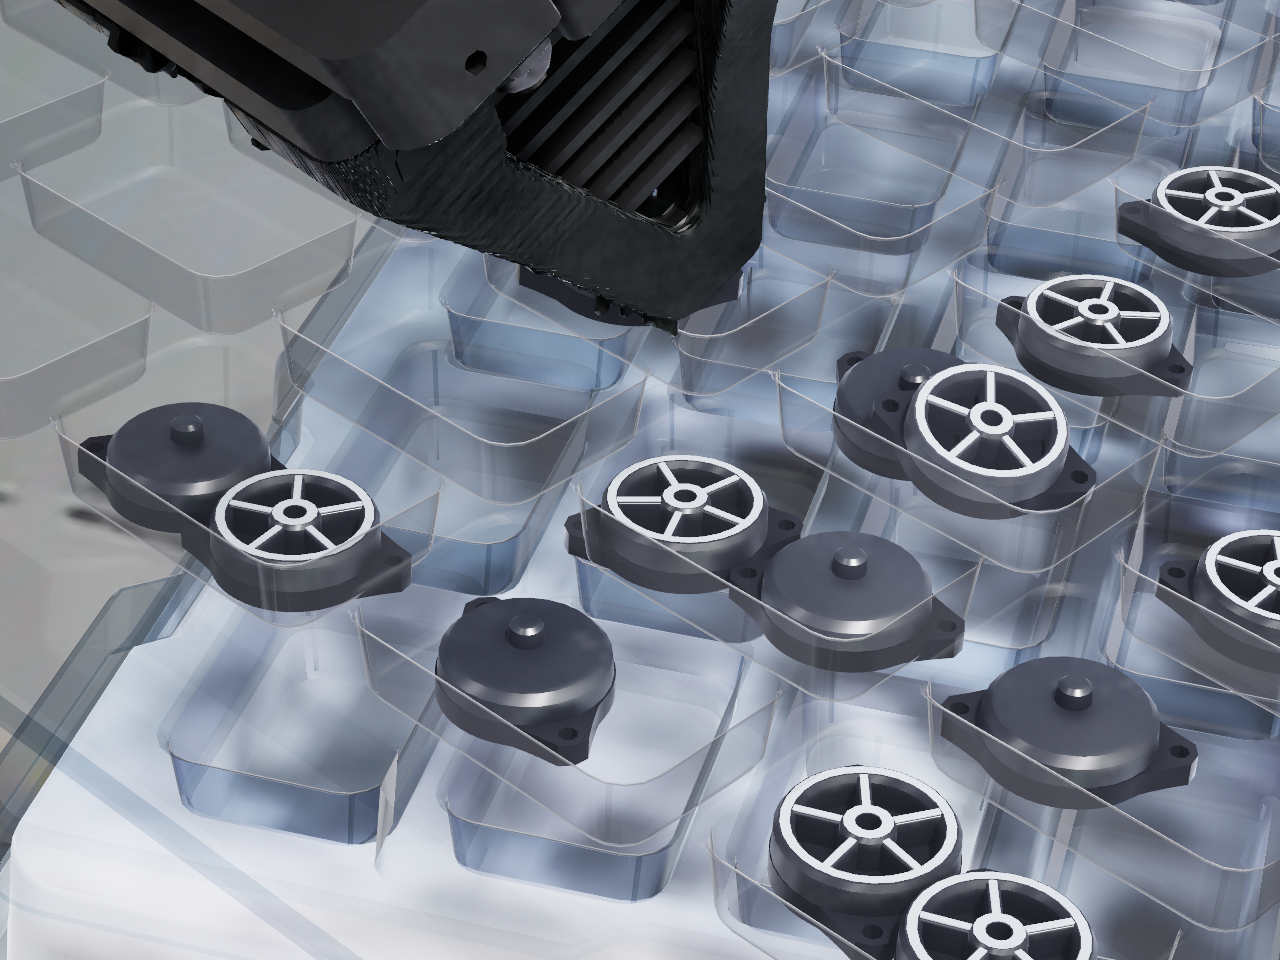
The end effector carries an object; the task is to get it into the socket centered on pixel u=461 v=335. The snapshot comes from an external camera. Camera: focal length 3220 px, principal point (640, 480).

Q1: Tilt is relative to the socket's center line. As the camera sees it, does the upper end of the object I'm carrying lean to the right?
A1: Yes
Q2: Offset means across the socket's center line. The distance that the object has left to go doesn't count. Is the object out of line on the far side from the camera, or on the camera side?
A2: On the far side from the camera, 7.1 mm.
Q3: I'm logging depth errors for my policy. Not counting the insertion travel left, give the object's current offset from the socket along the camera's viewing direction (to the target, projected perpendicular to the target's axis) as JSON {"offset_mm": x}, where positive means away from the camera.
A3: {"offset_mm": 7.1}
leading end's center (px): (628, 284)
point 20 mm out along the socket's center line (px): (462, 186)
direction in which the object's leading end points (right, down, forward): [-0.07, 0.83, 0.56]
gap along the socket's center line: 3.2 mm
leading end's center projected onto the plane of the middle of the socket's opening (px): (627, 307)
